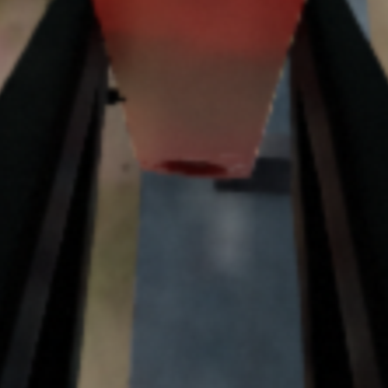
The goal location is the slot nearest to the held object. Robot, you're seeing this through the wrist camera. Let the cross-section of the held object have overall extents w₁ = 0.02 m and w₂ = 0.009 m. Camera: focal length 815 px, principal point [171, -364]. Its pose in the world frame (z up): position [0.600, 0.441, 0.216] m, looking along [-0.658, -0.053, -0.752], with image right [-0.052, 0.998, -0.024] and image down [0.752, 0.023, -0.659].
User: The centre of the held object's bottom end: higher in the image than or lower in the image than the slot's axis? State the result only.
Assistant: higher

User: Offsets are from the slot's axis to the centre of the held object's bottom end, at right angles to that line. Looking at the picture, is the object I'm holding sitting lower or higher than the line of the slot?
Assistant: higher

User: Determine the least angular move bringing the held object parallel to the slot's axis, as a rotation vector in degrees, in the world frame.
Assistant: [0, 0, 0]

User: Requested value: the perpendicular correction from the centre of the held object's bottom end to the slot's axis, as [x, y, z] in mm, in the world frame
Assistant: [0.2, 14.2, 0.0]

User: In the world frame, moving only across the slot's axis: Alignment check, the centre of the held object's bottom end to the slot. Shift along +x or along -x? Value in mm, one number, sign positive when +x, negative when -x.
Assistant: 0.2
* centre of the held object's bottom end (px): [195, 148]
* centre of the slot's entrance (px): [268, 163]
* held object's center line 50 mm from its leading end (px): [196, 78]
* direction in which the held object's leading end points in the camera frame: [0.02, 0.67, 0.75]
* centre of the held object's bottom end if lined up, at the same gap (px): [271, 154]
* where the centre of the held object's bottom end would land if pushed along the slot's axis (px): [195, 157]
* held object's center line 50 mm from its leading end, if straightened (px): [194, 81]
